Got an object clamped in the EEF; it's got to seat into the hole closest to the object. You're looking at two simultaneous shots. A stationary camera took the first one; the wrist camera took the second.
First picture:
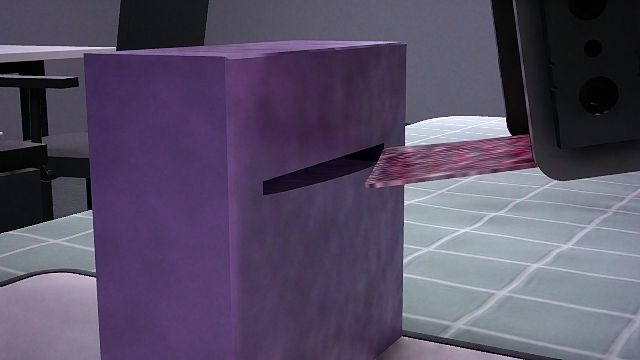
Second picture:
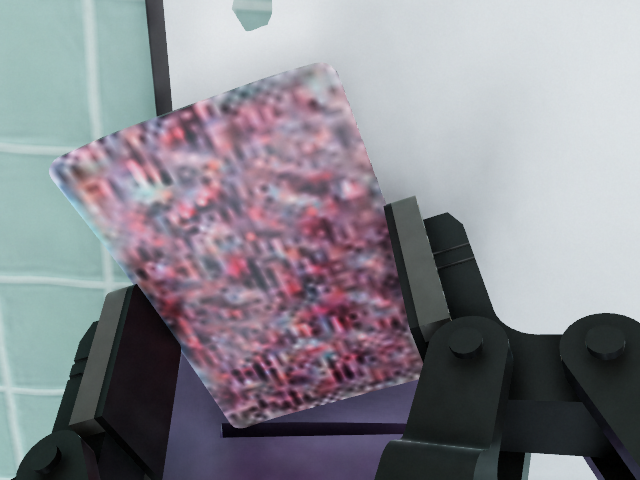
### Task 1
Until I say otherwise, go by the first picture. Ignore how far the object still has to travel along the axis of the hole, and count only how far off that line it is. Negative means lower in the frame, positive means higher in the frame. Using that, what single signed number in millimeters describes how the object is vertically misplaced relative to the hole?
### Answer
+1.5 mm

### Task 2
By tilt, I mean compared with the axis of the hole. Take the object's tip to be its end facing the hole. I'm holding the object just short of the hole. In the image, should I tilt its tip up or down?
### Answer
Up

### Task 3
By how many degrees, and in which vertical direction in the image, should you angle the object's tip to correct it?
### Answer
12° up

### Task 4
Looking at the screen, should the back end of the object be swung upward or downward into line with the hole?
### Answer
downward

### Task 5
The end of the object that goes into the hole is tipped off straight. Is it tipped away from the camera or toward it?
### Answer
toward

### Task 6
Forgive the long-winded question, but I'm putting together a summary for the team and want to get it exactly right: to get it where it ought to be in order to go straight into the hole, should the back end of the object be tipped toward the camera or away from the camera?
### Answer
Toward

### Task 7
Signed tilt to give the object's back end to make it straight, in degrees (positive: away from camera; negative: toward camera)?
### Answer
-19°

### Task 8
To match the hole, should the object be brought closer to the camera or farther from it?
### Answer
Farther
